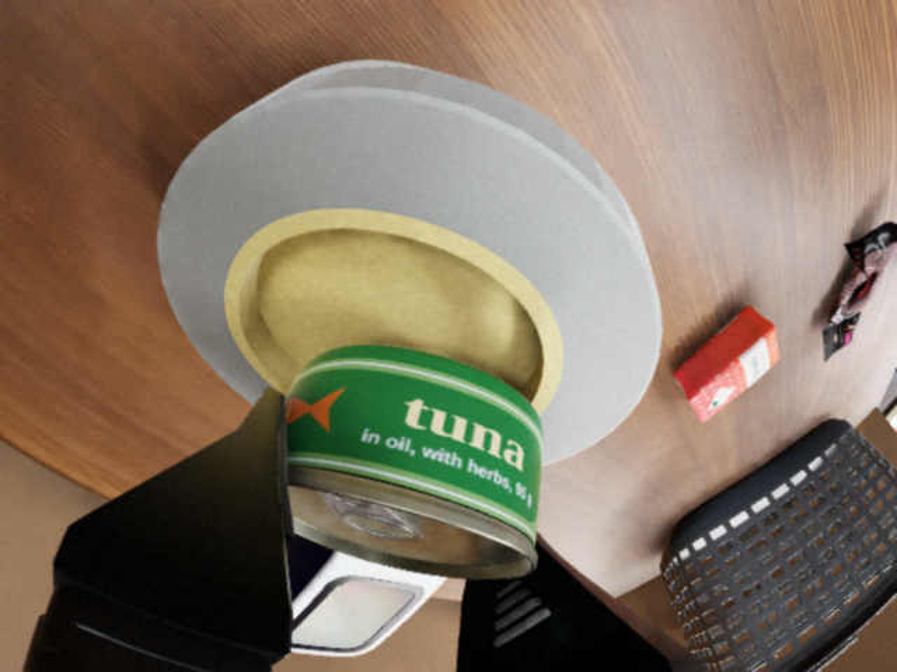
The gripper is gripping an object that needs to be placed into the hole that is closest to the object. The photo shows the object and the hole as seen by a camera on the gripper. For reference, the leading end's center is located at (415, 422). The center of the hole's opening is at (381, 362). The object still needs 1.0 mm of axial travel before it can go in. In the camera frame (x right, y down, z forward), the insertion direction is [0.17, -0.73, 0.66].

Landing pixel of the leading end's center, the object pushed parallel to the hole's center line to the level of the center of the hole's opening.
(416, 419)
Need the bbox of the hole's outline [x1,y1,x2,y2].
[239, 228, 543, 443]
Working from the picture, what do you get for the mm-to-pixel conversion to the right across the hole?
4.1
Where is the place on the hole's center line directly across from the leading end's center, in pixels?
(380, 365)
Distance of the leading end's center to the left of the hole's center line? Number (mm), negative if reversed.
-13.0
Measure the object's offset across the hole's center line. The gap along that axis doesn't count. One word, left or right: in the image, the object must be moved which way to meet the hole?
left
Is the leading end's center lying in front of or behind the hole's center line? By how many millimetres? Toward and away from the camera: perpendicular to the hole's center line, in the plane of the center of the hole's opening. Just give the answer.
Behind, 22.1 mm
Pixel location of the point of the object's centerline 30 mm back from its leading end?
(389, 521)
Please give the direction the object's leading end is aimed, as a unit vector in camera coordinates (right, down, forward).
[0.19, -0.74, 0.64]
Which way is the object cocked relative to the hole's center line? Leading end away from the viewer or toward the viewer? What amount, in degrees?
Toward, 2°
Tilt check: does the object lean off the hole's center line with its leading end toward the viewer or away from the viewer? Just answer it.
Toward
